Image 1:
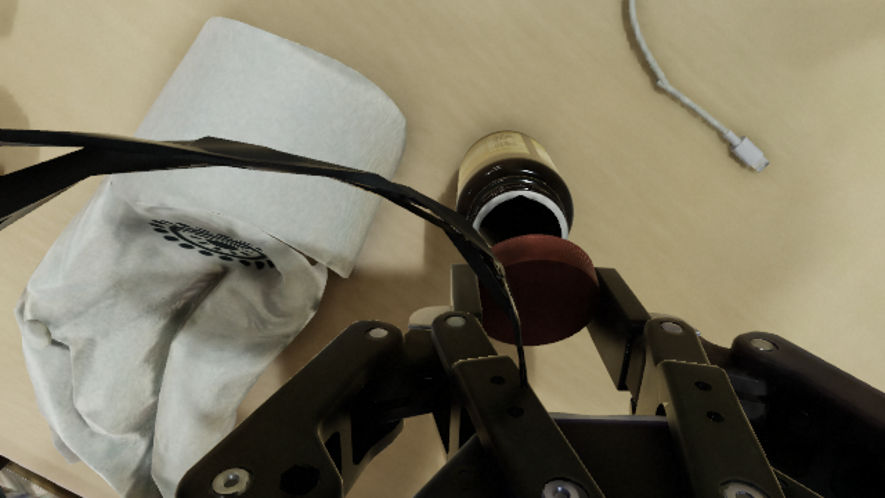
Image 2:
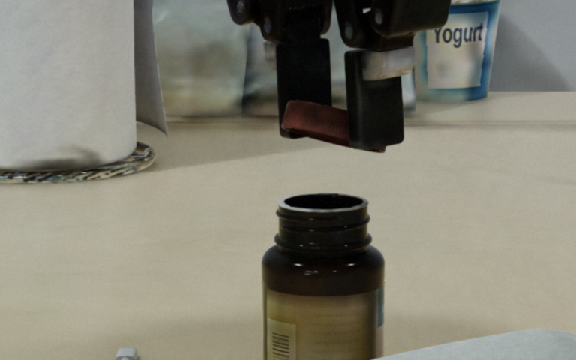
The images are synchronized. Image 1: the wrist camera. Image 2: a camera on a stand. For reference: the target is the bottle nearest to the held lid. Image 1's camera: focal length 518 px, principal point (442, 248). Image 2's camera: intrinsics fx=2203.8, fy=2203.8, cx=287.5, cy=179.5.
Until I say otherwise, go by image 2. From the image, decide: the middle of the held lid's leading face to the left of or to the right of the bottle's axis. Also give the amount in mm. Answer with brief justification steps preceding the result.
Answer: Leading end at (332, 140), bottle at (323, 201)
Gap along the axis ≈ 23.0 mm
Pushed straight on, it lands at (332, 198)
Its miss has a component of 9.7 px to the right
Scale that way ≈ 2.59 px/mm
Offset = 9.7 / 2.59 = 3.7 mm
=> 3.7 mm right
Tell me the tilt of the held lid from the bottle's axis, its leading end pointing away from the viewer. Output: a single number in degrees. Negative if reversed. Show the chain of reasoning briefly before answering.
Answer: If it were straight, the held lid would be seen about 80° from end-on
It's seen about 94° from end-on
Its back end leans 94 - 80 = 14° away from the viewer, so its leading end points toward the viewer
=> -14
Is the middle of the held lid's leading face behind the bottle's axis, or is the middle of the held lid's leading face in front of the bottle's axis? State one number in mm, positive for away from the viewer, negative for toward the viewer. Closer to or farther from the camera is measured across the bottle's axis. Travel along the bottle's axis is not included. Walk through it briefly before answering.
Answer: Image 2: leading end at (332, 140), bottle at (323, 201)
Image 1: leading end at (530, 281), bottle at (519, 237)
Let g be the gap along the axis, d the offset away from image 2's camera, and s the offset to the right in image 2
s ≈ 3.7 mm
In image 2 it looks 23.6 mm out along the axis: 0.98 g + 0.2 d = 23.6
In image 1 it looks 14.9 mm out along the axis: 0.38 g + 0.75 d + 0.55 s = 14.9
Solving: g = 23.0 mm, d = 5.5 mm
=> 5.5
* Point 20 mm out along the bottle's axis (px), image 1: (524, 260)
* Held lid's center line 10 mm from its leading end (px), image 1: (533, 304)
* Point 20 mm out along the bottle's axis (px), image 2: (323, 150)
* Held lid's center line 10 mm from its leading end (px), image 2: (338, 115)
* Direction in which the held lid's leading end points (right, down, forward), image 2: [-0.24, 0.97, -0.05]
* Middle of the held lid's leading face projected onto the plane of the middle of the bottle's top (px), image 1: (523, 253)
